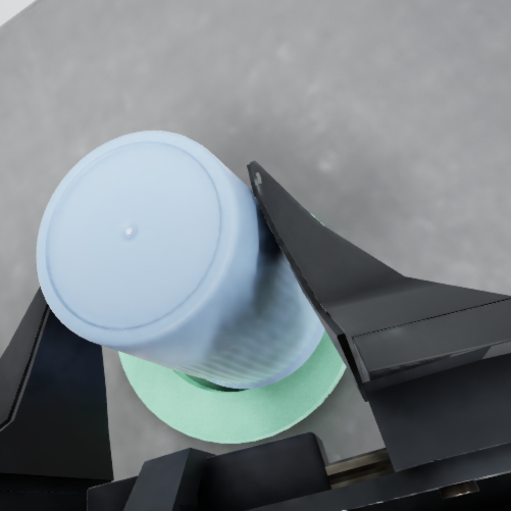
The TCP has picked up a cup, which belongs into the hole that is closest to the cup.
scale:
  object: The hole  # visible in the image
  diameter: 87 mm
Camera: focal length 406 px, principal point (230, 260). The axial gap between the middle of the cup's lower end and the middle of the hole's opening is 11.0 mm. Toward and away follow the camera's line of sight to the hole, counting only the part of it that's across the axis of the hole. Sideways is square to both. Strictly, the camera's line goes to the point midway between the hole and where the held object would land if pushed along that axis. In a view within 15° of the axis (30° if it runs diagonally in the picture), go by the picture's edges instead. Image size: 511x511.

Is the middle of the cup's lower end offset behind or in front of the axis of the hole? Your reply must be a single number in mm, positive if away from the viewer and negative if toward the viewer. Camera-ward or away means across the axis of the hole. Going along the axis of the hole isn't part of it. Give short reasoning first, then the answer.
Leading end at (242, 299), hole at (224, 306)
Gap along the axis ≈ 11.0 mm
Pushed straight in, it lands at (248, 303)
Its miss has a component of 19.5 px toward the viewer
Scale that way ≈ 1.8 px/mm
Offset = 19.5 / 1.8 = 10.8 mm
Answer: -10.8
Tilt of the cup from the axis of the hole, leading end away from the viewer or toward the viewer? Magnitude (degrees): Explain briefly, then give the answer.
If it were straight, the cup would be seen about 19° from end-on
It's seen about 18° from end-on
Its tail end leans 19 - 18 = 1° toward the viewer, so its leading end points away from the viewer
Answer: 1° away
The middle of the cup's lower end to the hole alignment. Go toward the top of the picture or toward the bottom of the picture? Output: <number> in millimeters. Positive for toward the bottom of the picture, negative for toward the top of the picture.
+7.4
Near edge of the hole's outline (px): (297, 347)
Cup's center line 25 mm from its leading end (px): (227, 290)
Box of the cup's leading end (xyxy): [165, 219, 329, 388]
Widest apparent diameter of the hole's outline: 166 px
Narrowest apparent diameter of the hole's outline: 154 px
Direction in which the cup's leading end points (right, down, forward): [0.30, 0.26, 0.92]
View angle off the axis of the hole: 21°
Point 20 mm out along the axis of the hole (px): (211, 299)
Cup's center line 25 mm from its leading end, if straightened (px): (227, 290)
